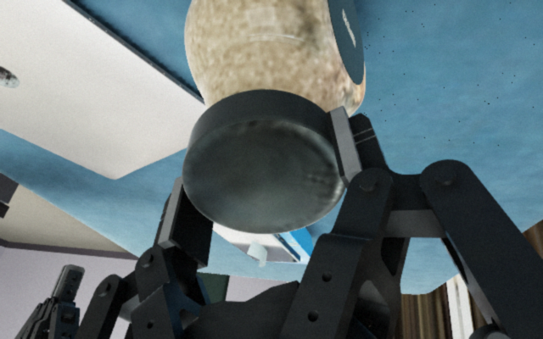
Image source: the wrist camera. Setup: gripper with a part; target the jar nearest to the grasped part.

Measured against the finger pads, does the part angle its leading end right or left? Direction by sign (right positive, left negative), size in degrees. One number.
0
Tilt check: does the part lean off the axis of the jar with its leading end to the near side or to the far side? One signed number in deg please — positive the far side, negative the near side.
18
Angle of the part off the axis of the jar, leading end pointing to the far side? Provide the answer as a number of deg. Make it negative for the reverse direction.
18
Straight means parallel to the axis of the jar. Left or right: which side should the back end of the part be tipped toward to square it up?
Left
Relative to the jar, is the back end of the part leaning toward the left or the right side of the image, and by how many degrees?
Toward the right side, 6 degrees
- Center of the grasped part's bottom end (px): (265, 155)
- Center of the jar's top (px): (269, 129)
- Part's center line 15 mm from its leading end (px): (265, 179)
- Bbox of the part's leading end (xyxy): [188, 88, 340, 204]
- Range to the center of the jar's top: 15.7 cm
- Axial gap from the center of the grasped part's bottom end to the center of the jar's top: 13.5 mm
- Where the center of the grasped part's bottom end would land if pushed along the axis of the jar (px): (269, 130)
